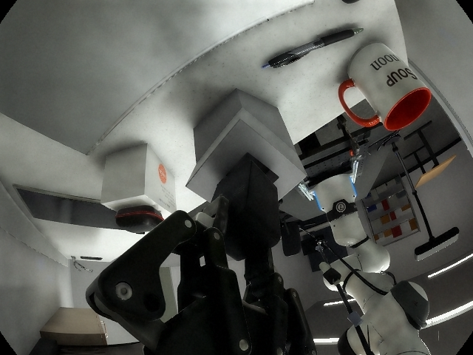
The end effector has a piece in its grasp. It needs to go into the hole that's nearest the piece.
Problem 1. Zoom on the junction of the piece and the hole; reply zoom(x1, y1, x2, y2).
zoom(170, 100, 330, 260)
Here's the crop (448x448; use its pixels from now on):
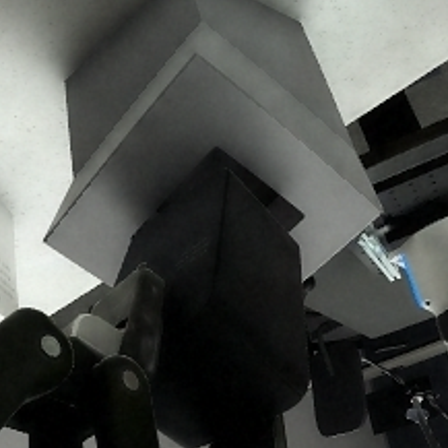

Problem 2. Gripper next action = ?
Tilt the piece's rear end 3 degrees to the right, pivoting on its leading end. Roll it 9 degrees anticlockwise, as seen from its rear end. Then guide it straight in.
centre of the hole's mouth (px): (216, 227)
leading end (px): (215, 235)
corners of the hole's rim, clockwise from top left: (215, 144), (306, 215), (216, 297), (128, 239)
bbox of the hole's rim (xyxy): [128, 144, 306, 297]
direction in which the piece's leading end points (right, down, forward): [0.12, -0.52, 0.84]
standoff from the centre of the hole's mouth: 4.6 mm
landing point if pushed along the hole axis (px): (215, 228)
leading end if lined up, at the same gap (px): (216, 234)
